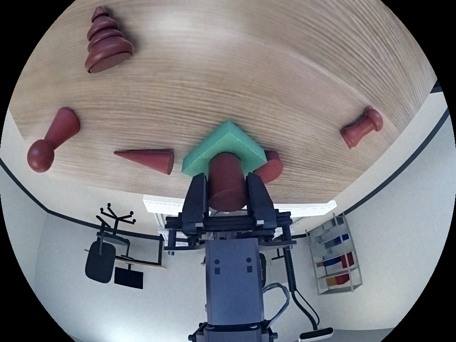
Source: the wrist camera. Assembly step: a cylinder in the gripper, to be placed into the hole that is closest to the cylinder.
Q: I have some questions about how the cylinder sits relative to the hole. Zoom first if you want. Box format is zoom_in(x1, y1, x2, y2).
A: zoom_in(190, 110, 290, 210)
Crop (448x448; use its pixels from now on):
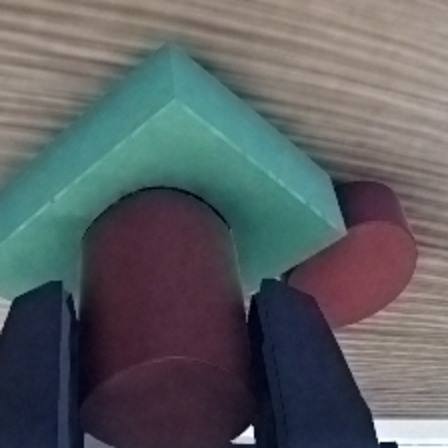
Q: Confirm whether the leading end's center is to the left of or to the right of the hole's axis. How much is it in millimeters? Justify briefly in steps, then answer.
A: Leading end at (161, 252), hole at (161, 253)
Gap along the axis ≈ 2.0 mm
Pushed straight in, it lands at (160, 245)
Its miss has a component of 0.6 px to the left
Scale that way ≈ 4.49 px/mm
Offset = 0.6 / 4.49 = 0.1 mm
=> 0.1 mm left
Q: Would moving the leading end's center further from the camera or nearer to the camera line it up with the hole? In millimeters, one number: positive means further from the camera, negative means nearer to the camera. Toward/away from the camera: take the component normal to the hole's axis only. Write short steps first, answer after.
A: Leading end at (161, 252), hole at (161, 253)
Gap along the axis ≈ 2.0 mm
Pushed straight in, it lands at (160, 245)
Its miss has a component of 9.0 px nearer to the camera
Scale that way ≈ 2.85 px/mm
Offset = 9.0 / 2.85 = 3.2 mm
=> 3.2
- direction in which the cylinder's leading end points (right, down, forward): [-0.08, -0.78, 0.62]
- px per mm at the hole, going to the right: 4.5
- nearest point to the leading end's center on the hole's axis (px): (162, 260)
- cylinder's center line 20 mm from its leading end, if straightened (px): (167, 327)
